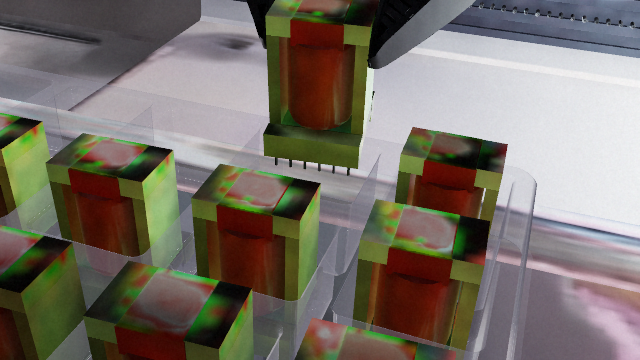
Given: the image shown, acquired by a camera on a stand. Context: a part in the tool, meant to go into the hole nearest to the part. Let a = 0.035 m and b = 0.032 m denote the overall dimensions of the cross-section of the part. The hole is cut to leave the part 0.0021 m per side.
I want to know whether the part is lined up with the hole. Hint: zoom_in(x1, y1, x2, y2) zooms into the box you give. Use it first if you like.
zoom_in(130, 0, 460, 330)
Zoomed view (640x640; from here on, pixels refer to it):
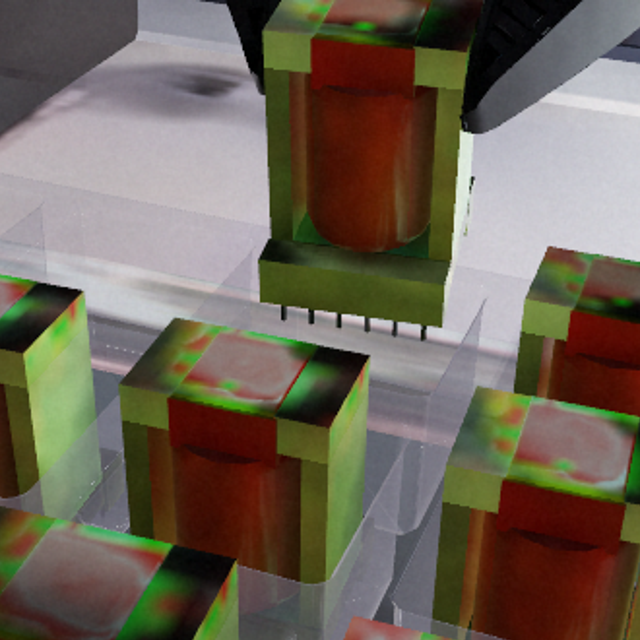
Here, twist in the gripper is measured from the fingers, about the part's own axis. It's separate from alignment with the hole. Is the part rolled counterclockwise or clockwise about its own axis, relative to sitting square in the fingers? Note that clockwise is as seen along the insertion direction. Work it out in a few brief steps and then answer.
Across its bottom, its midline runs from (302,270) to (439,289)
Square in the fingers, that would run from (304,266) to (438,294)
So it's rolled about 7° counterclockwise
Answer: counterclockwise
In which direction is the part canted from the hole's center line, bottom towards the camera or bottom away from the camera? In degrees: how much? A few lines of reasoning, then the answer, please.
Bottom at (370,280)
50 mm back along its center line: (376,26)
If it were straight, that would be at (382,13)
The difference has a component of 11.1 px towards the camera
At about 2.0 px/mm, that's 11.1 / 2.0 = 5.6 mm
Its upper end leans asin(5.6 / 50) = 6° that way, so its bottom points away from the camera
Answer: 6° away
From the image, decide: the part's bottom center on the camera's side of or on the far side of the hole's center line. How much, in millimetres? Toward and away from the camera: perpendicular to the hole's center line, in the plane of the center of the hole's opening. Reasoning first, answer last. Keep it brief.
Bottom at (370,280), hole at (358,317)
Gap along the axis ≈ 5.6 mm
Pushed straight in, it lands at (369,306)
Its miss has a component of 11.4 px away from the camera
Scale that way ≈ 2.78 px/mm
Offset = 11.4 / 2.78 = 4.1 mm
Answer: 4.1 mm to the far side
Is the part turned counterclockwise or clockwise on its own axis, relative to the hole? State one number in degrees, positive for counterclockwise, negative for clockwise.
8
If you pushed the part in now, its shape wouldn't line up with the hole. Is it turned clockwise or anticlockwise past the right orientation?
It's turned anticlockwise past it.
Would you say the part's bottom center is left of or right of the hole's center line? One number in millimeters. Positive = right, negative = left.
2.0
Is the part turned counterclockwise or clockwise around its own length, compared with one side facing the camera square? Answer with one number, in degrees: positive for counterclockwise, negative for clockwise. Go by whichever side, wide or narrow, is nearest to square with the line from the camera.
-11
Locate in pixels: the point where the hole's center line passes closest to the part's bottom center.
(359,290)
